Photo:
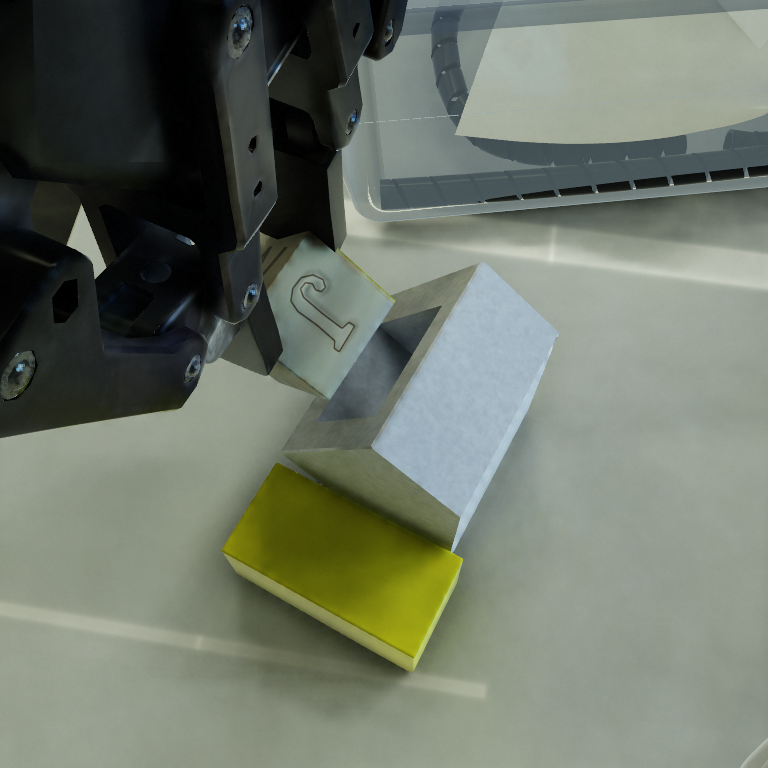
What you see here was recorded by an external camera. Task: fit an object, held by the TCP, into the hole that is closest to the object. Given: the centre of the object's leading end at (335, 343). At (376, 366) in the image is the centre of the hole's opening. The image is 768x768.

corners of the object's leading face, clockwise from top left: (340, 294), (397, 300), (329, 401), (278, 384)
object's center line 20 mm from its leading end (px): (279, 296)
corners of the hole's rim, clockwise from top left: (377, 324), (443, 303), (375, 416), (314, 423)
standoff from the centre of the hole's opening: 13.2 mm
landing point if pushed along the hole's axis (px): (372, 374)
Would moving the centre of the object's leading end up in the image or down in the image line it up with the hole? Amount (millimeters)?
up, 2.4 mm
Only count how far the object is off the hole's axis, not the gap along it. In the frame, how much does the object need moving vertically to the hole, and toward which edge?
2.4 mm, toward the top edge
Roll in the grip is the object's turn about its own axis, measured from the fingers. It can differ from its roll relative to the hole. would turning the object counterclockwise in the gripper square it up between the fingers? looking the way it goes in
yes
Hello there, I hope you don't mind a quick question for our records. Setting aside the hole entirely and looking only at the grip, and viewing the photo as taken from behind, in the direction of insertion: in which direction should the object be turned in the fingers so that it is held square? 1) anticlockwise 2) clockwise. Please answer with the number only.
1
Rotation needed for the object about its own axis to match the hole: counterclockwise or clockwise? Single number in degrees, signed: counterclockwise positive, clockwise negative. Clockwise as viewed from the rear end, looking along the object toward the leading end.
9
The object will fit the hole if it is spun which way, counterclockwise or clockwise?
counterclockwise
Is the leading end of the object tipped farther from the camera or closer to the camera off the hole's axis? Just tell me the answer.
farther
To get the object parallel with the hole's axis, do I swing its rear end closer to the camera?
no
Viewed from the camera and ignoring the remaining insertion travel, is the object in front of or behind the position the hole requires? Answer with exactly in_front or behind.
in_front
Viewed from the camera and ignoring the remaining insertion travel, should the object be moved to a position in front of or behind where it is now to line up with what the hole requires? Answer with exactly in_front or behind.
behind
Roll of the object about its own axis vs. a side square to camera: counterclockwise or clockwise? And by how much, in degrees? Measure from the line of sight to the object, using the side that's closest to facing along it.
counterclockwise, 14 deg
